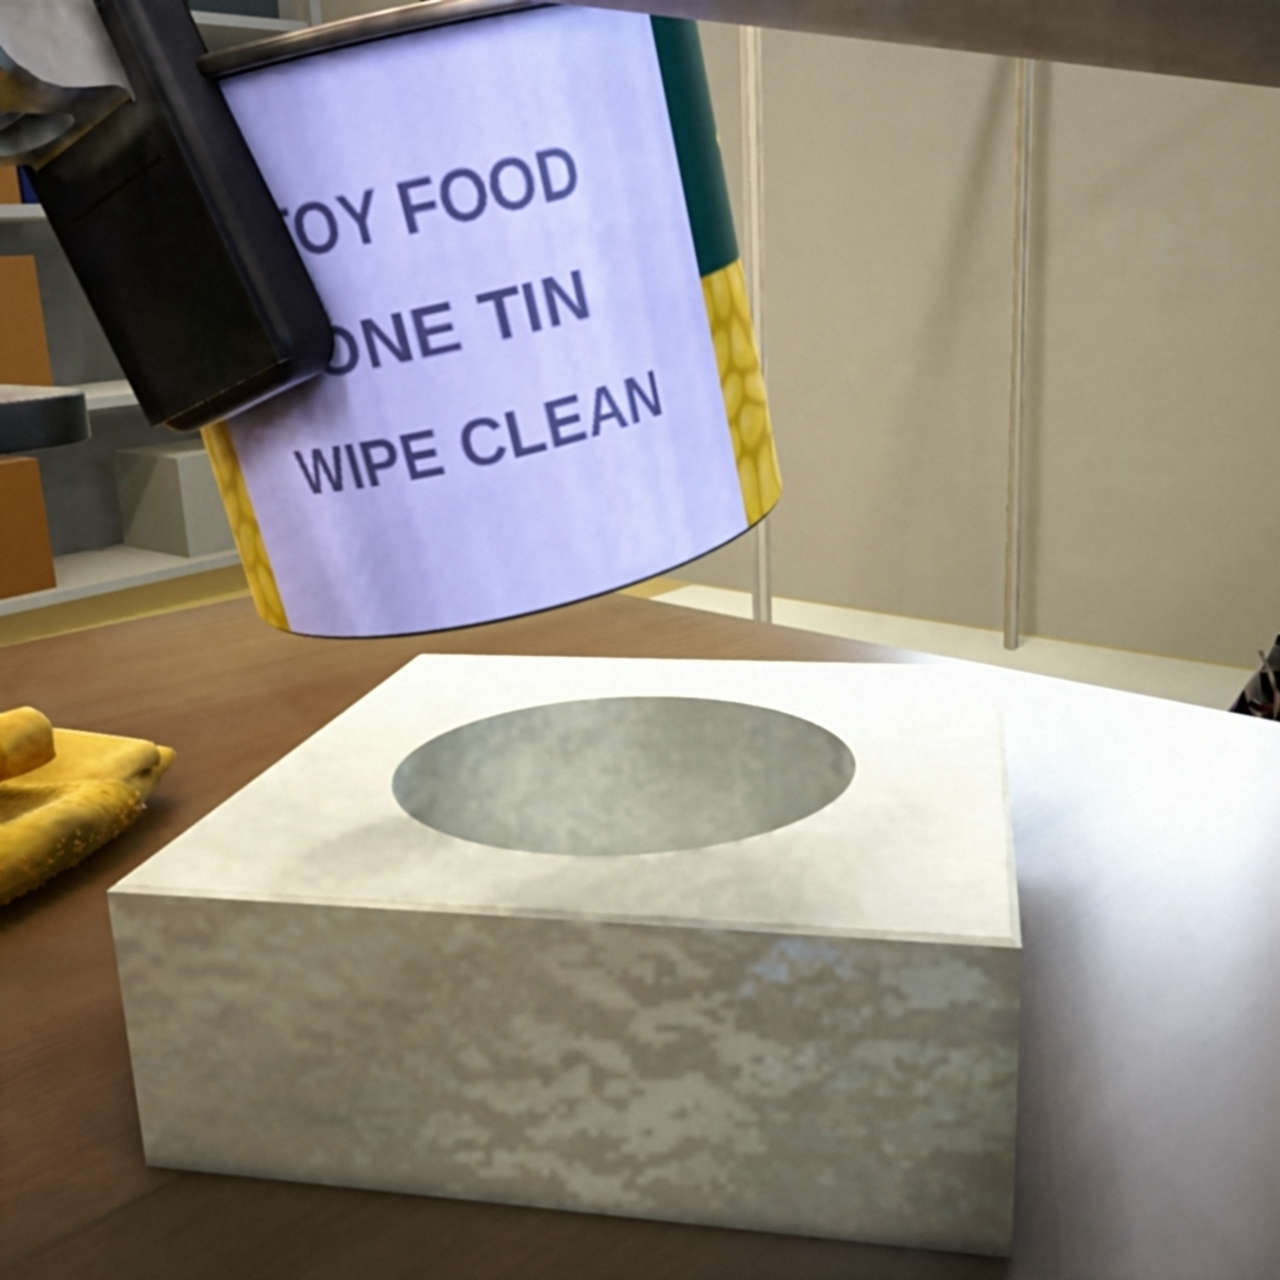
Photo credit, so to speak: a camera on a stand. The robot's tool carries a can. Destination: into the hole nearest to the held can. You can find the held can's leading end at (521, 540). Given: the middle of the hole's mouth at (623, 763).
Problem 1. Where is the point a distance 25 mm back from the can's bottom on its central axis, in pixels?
(469, 331)

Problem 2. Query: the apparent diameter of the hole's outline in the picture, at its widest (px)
462

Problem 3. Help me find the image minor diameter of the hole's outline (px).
159

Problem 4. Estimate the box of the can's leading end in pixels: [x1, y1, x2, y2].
[258, 461, 783, 642]

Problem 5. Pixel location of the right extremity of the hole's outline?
(851, 750)

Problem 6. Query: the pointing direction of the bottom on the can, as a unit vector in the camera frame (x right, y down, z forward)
[0.21, 0.92, 0.33]

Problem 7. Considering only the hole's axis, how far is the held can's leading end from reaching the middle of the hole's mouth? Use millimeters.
36.0 mm

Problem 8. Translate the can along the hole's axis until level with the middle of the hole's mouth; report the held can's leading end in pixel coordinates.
(538, 822)

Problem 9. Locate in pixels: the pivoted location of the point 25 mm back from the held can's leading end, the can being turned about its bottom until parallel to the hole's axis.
(507, 325)

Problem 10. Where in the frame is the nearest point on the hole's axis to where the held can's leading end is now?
(612, 507)

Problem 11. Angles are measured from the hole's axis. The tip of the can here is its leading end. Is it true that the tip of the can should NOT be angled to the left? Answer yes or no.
no

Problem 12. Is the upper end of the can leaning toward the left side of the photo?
Yes

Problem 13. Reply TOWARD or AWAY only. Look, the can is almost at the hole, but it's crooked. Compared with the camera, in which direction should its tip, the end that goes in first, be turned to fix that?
TOWARD

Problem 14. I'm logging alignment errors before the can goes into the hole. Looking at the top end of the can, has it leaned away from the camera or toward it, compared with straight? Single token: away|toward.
toward

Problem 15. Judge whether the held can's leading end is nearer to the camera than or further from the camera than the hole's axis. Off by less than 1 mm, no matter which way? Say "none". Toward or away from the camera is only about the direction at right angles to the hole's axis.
Nearer

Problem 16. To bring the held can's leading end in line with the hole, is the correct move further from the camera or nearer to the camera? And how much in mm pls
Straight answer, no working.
20.0 mm further
